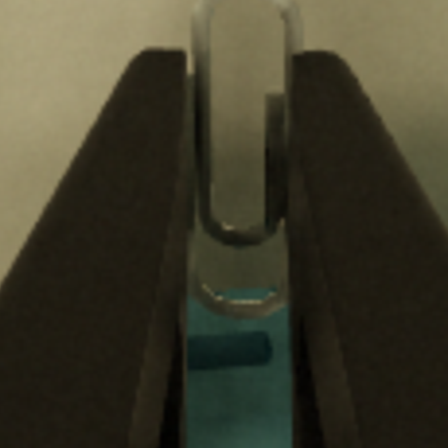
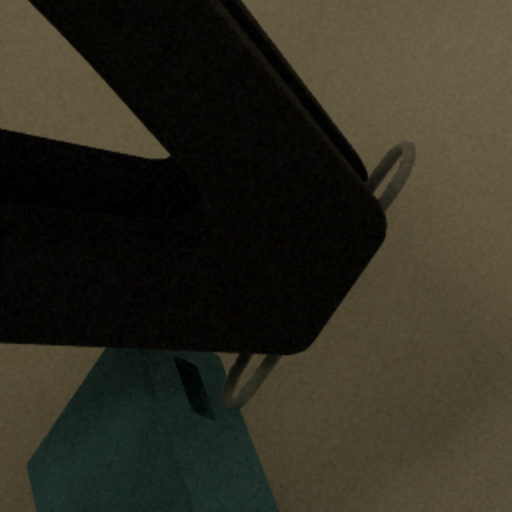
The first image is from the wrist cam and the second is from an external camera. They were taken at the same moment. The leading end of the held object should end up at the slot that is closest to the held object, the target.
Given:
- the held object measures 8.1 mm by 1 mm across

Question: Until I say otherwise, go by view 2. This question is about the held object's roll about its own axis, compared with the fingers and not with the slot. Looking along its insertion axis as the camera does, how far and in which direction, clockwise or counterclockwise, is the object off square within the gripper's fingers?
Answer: It's 5° clockwise off square in the fingers.

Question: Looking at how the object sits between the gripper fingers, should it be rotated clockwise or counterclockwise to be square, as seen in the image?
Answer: Counterclockwise

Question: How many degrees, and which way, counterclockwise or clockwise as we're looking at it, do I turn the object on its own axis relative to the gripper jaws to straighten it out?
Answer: 5 degrees counterclockwise

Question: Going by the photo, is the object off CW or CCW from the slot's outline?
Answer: It's off 11° CW.

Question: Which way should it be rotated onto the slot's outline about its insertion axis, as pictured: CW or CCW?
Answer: CCW

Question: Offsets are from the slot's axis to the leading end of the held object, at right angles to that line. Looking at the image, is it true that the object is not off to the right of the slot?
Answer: No

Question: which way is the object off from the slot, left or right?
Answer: right

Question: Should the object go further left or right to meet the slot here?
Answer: left

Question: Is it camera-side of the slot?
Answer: Yes.
